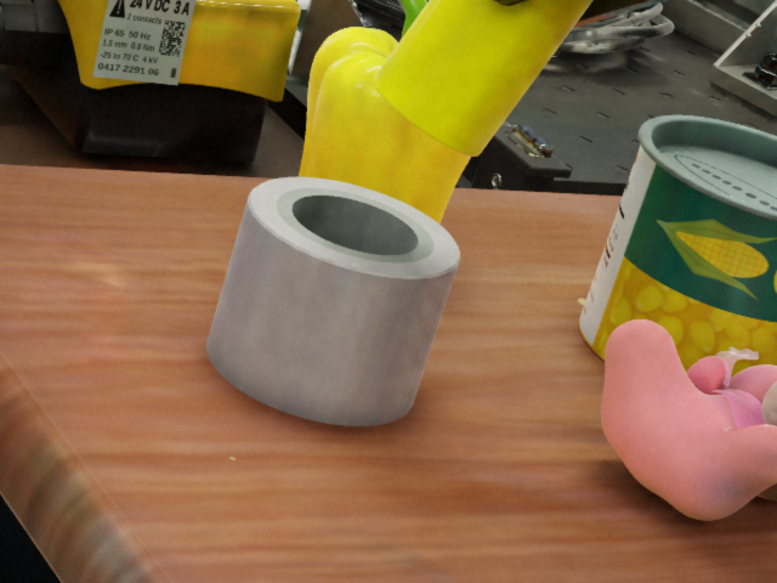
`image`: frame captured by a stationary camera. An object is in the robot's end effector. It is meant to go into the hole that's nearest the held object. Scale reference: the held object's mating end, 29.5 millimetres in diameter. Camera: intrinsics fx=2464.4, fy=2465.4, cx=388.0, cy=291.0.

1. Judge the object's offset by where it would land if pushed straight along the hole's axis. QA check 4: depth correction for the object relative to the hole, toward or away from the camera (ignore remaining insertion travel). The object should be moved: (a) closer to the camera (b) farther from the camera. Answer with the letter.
b

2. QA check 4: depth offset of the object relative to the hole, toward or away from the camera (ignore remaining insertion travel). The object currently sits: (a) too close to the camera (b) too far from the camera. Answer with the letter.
a

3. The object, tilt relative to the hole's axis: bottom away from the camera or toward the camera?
toward

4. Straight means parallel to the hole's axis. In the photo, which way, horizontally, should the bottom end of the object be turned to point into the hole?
Right

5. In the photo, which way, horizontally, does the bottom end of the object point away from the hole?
Left

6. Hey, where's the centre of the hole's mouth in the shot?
(355, 224)

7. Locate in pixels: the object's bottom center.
(425, 117)

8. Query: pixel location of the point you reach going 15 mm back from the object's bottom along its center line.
(464, 64)

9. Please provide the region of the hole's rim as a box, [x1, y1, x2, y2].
[292, 195, 418, 255]

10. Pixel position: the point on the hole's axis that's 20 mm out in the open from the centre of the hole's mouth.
(379, 147)

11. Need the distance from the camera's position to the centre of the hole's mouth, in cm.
57.3 cm

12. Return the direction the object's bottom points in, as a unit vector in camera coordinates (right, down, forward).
[-0.57, 0.78, 0.26]

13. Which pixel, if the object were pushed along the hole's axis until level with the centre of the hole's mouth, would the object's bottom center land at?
(385, 246)
